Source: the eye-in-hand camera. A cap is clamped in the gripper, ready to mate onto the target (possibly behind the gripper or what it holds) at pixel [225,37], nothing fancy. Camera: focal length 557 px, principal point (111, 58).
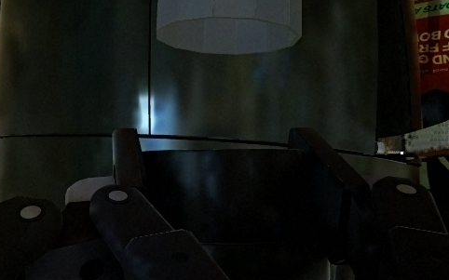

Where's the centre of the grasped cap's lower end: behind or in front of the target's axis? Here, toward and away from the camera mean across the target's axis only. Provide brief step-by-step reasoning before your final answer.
Leading end at (217, 150), target at (225, 37)
Gap along the axis ≈ 32.0 mm
Pushed straight on, it lands at (221, 41)
Its miss has a component of 3.7 px away from the viewer
Scale that way ≈ 0.89 px/mm
Offset = 3.7 / 0.89 = 4.2 mm
Answer: behind
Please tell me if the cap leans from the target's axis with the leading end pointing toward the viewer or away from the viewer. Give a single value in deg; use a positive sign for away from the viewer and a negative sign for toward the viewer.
-1
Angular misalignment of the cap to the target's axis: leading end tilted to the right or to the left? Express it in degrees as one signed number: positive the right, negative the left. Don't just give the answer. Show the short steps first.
Leading end at (217, 150)
30 mm back along its center line: (223, 262)
If it were straight, that would be at (214, 262)
The difference has a component of 9.6 px to the right
At about 3.77 px/mm, that's 9.6 / 3.77 = 2.5 mm
Its tail end leans asin(2.5 / 30) = 5° that way, so its leading end points to the left
Answer: -5
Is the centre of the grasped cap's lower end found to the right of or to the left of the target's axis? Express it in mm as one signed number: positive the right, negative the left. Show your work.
Leading end at (217, 150), target at (225, 37)
Gap along the axis ≈ 32.0 mm
Pushed straight on, it lands at (221, 41)
Its miss has a component of 4.5 px to the left
Scale that way ≈ 3.5 px/mm
Offset = 4.5 / 3.5 = 1.3 mm
Answer: -1.3
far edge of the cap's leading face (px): (217, 153)
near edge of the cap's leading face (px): (217, 146)
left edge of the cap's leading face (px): (135, 152)
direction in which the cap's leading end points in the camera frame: [-0.02, -0.98, 0.21]
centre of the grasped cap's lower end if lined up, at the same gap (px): (222, 150)
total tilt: 5 degrees
